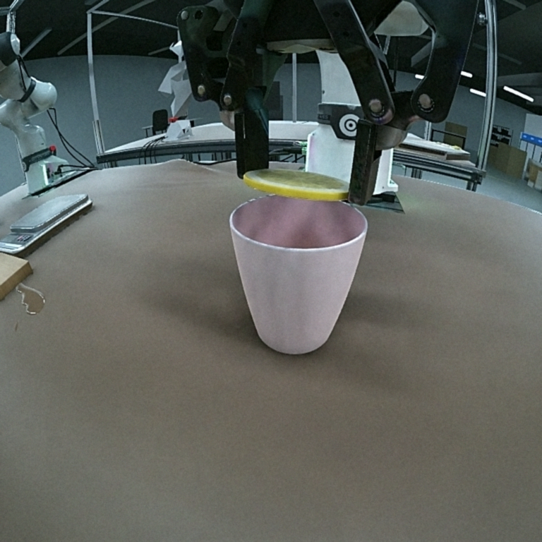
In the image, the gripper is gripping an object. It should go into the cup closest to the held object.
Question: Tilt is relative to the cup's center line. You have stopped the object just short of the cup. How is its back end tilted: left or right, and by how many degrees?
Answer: Right, 5.4°

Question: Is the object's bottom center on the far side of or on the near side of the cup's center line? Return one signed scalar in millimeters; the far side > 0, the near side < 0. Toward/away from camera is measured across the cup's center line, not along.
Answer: 1
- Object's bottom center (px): [299, 185]
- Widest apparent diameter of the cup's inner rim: 133 px
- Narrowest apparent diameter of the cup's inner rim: 55 px
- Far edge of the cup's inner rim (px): [299, 193]
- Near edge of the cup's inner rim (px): [297, 248]
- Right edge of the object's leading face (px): [353, 193]
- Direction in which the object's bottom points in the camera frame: [-0.08, 0.86, 0.51]
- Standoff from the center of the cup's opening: 17 mm
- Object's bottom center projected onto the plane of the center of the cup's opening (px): [298, 214]
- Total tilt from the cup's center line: 7.6°
